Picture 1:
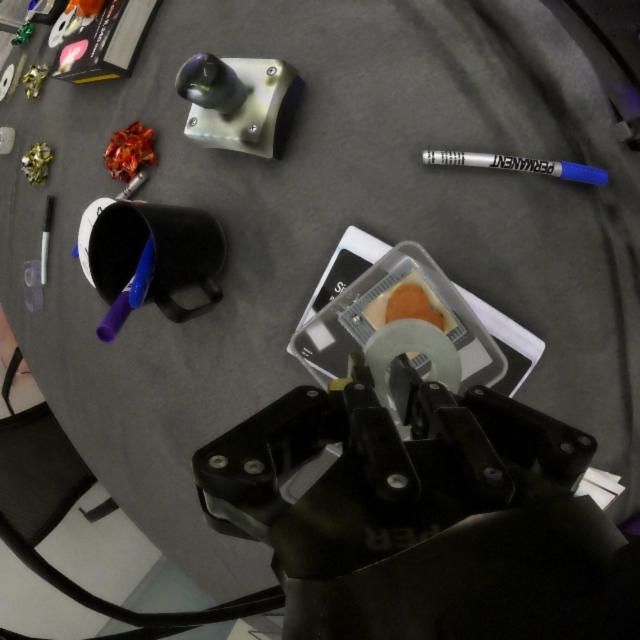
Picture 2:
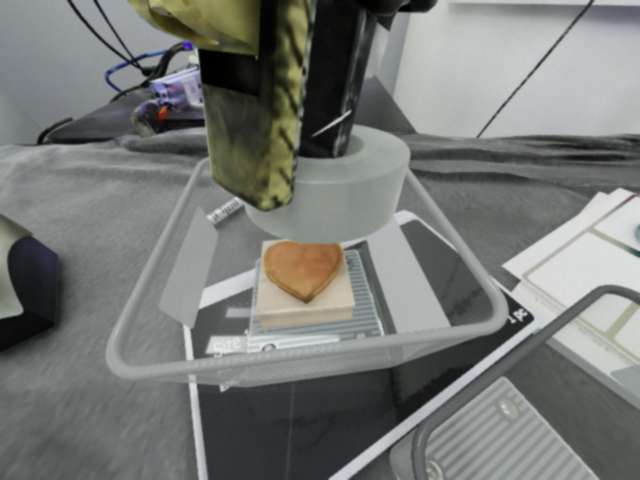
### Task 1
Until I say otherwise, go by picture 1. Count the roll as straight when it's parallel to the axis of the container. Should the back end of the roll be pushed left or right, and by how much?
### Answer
Left, 6°
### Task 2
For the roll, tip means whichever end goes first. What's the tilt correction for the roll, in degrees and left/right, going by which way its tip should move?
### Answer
6° right
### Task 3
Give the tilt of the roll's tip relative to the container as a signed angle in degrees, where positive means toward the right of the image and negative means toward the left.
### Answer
-6°
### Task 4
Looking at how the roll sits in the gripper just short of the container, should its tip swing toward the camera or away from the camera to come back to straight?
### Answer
Its tip should swing 3° toward the camera.
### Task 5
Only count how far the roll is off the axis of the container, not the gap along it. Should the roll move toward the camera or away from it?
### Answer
toward
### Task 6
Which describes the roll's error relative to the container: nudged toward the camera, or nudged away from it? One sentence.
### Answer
It's nudged away from the camera.
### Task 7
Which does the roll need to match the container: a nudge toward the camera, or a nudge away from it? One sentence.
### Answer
It needs a nudge toward the camera.
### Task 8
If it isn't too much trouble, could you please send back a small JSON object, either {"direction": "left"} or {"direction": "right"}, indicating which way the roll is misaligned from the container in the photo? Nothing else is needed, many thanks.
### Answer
{"direction": "right"}
